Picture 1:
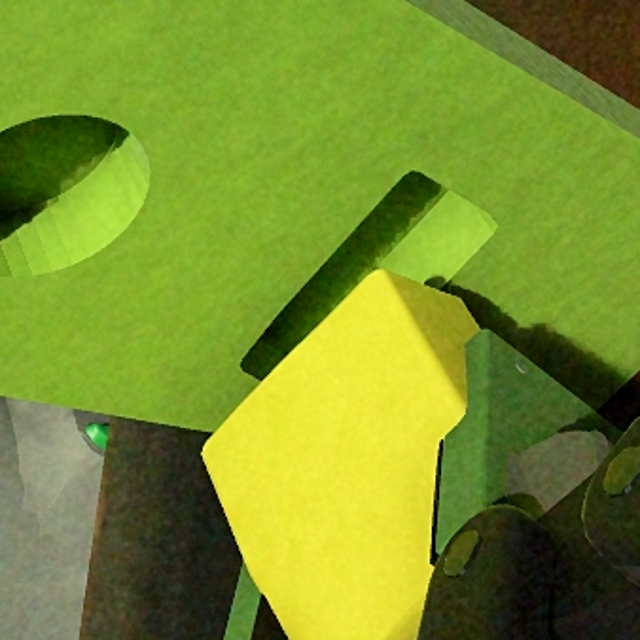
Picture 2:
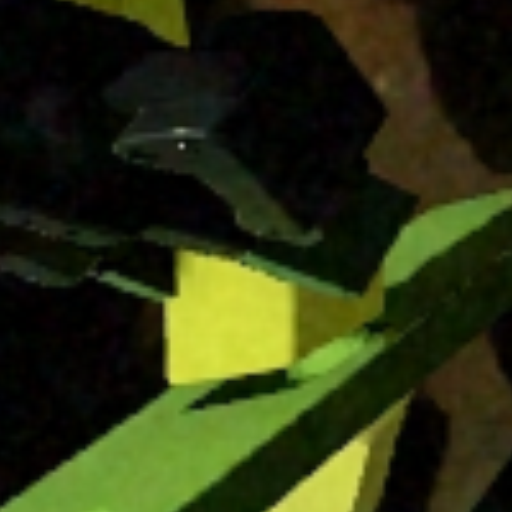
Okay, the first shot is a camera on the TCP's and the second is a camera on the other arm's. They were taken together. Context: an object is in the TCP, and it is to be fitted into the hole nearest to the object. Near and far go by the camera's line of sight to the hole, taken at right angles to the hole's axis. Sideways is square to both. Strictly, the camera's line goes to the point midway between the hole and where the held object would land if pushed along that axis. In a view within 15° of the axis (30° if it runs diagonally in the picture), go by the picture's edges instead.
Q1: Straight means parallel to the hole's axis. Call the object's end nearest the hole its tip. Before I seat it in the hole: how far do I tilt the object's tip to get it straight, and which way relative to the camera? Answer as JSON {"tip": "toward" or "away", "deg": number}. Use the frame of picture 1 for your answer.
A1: {"tip": "away", "deg": 5}

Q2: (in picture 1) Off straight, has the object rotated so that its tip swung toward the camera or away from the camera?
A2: Toward the camera

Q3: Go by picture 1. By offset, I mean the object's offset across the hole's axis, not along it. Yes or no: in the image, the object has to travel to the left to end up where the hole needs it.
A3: No
